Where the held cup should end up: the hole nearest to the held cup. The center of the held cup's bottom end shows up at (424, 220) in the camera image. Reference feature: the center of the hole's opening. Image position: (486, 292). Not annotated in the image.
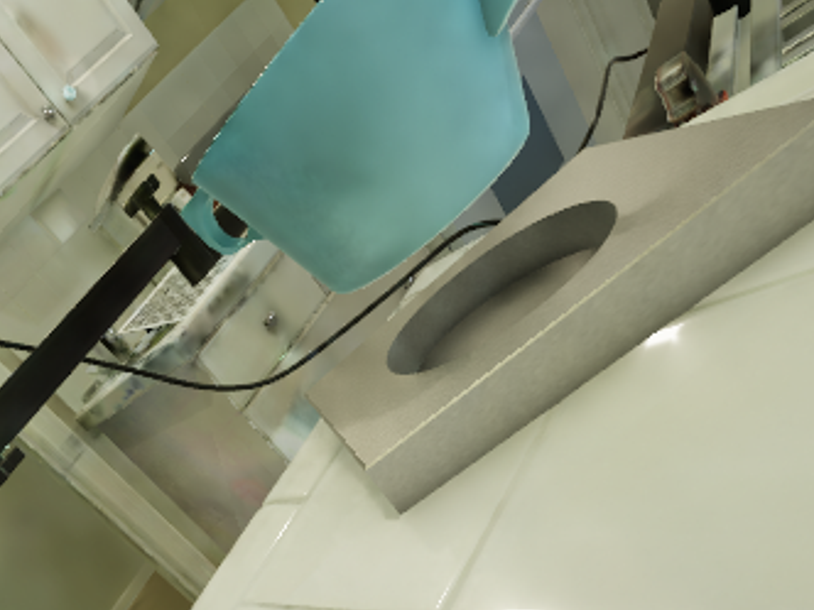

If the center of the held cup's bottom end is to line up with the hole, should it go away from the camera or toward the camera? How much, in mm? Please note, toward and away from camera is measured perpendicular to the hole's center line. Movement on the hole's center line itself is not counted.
Unclear from this view: probably between 6.0 mm toward and 5.0 mm away. A closer look or another angle would help.
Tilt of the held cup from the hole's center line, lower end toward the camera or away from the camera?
Toward
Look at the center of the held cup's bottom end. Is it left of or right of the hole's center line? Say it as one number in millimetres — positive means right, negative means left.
-4.5
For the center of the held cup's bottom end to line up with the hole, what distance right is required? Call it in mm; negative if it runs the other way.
4.5
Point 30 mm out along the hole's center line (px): (444, 221)
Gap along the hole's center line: 35.3 mm
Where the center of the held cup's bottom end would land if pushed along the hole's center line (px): (474, 302)
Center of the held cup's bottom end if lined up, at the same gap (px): (436, 208)
